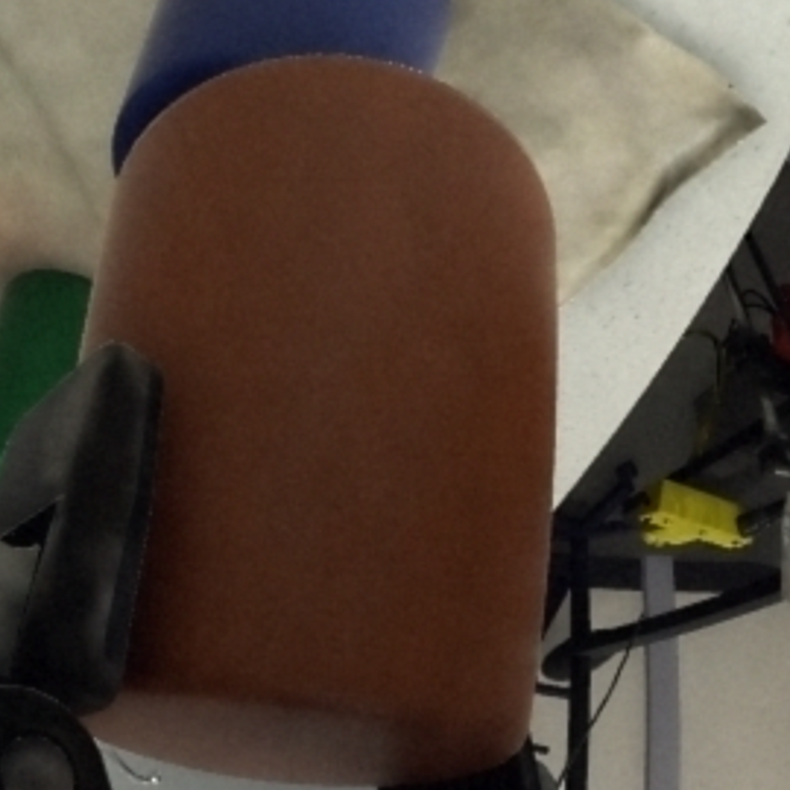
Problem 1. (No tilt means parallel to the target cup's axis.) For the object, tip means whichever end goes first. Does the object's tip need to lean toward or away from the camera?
It needs to lean toward the camera.

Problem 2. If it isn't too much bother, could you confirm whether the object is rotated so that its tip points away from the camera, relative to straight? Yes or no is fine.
Yes

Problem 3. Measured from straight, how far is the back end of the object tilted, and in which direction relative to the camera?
4°, toward the camera

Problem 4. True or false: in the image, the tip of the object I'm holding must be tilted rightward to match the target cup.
True

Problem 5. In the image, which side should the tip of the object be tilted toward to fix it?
Right

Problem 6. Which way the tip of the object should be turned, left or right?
It should be turned to the right.

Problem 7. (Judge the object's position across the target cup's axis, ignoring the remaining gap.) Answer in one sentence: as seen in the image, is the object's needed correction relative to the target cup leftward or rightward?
Its needed correction is leftward.

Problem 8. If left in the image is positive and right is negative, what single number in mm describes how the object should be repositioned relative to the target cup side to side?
+18.3 mm
